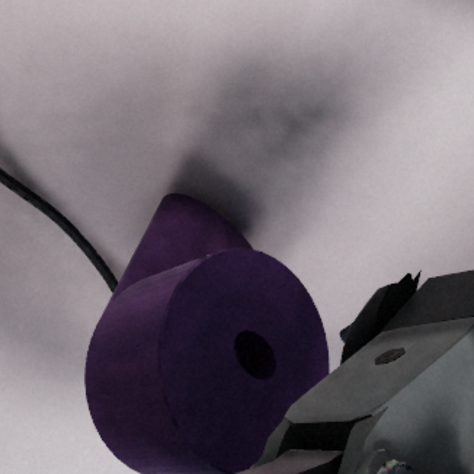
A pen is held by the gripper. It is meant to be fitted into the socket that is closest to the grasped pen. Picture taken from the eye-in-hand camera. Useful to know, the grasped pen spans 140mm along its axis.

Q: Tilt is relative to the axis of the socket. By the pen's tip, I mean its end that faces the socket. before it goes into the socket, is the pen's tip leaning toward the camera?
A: no
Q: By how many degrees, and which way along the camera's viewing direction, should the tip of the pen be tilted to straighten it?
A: 5° toward the camera
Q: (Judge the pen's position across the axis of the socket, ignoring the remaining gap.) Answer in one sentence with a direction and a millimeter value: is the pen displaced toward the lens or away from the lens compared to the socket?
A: It is displaced 9.2 mm away from the lens.
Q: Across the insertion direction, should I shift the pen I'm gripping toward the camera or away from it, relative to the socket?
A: I should shift it toward the camera.
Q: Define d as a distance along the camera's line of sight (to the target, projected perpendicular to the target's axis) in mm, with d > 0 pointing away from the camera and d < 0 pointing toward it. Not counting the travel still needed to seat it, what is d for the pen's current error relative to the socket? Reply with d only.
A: 9.2
